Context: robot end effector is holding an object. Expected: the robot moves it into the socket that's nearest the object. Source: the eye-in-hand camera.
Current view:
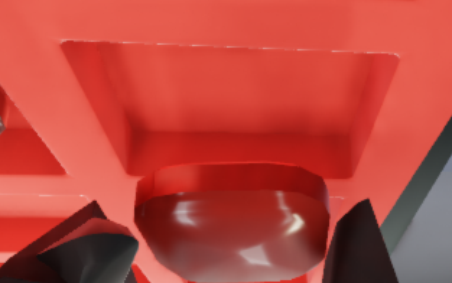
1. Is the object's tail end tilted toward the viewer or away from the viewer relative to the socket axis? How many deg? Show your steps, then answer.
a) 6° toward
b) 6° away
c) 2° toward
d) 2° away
Leading end at (238, 206)
10 mm back along its center line: (237, 256)
If it were straight, that would be at (237, 258)
The difference has a component of 1.5 px toward the viewer
At about 1.42 px/mm, that's 1.5 / 1.42 = 1.1 mm
Its tail end leans asin(1.1 / 10) = 6° that way, so its leading end points away from the viewer
Final answer: a

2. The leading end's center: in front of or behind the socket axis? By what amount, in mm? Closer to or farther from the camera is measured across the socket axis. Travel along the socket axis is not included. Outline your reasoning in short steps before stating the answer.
Leading end at (238, 206), socket at (239, 127)
Gap along the axis ≈ 15.0 mm
Pushed straight in, it lands at (238, 133)
Its miss has a component of 6.2 px away from the viewer
Scale that way ≈ 2.35 px/mm
Offset = 6.2 / 2.35 = 2.6 mm
Final answer: 2.6 mm behind

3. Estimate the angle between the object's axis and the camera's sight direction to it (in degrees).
64

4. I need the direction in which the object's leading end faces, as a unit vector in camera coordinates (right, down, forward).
[-0.04, -0.89, 0.45]

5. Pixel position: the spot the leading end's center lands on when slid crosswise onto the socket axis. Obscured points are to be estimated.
(239, 201)
